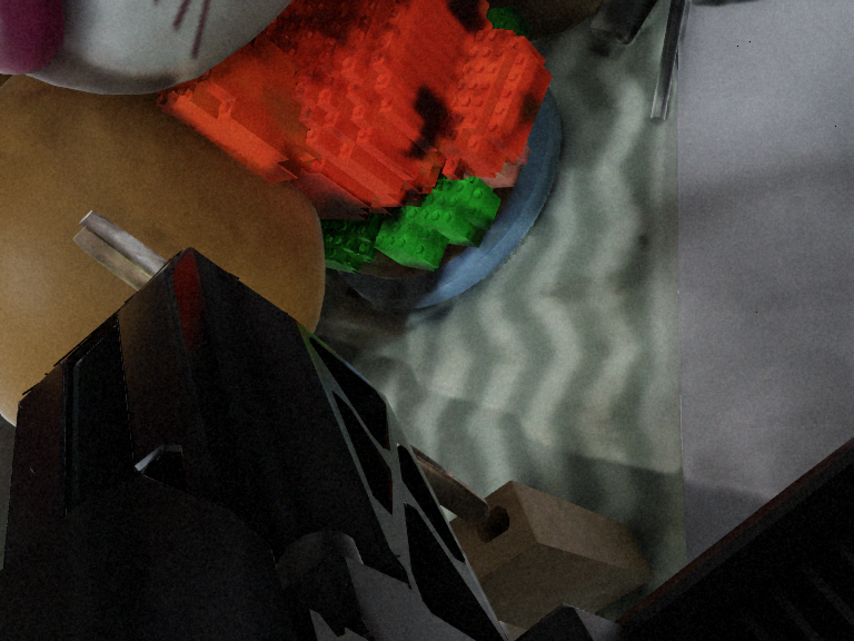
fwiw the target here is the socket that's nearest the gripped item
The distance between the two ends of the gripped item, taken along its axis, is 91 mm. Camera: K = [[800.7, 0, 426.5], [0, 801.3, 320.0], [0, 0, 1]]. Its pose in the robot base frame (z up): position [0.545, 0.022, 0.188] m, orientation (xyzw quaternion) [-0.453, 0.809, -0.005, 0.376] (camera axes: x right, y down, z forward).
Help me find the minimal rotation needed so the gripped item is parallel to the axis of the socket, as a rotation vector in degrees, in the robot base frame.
[-3, -16, 0]
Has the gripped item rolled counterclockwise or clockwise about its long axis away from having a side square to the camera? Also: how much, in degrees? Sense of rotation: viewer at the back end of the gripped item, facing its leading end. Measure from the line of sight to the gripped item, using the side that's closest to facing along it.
31.2° clockwise
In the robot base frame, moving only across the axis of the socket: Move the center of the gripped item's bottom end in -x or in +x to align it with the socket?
-x
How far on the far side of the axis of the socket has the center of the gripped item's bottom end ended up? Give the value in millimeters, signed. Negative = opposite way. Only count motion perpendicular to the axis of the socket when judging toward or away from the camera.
2.0
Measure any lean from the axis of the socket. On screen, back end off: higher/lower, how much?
Higher, 13.3°
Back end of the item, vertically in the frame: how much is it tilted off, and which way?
13.3°, up
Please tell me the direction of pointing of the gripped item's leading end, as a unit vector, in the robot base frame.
[-0.27, 0.05, -0.96]
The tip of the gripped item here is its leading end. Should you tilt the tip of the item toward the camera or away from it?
away
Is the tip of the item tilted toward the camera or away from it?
toward
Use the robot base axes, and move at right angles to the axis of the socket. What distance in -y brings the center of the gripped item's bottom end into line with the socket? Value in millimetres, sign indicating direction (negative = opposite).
0.8
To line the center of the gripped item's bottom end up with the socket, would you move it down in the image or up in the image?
Down
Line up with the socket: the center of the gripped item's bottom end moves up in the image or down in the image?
Down
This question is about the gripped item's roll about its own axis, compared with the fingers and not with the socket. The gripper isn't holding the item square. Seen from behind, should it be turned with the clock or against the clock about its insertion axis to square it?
It should be turned against the clock.
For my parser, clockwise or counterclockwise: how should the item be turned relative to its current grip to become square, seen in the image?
counterclockwise
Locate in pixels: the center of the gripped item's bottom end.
[484, 517]
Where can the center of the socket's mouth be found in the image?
[492, 524]
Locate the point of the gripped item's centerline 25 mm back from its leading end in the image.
[401, 456]
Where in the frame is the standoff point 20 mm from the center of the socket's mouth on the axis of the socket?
[430, 505]
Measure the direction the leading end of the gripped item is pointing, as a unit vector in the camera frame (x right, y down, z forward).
[0.63, 0.56, 0.54]
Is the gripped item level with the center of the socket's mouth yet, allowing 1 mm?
Yes
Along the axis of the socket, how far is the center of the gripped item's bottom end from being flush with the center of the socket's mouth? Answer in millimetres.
0.4 mm
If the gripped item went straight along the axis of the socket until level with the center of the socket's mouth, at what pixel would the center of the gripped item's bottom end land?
[485, 517]
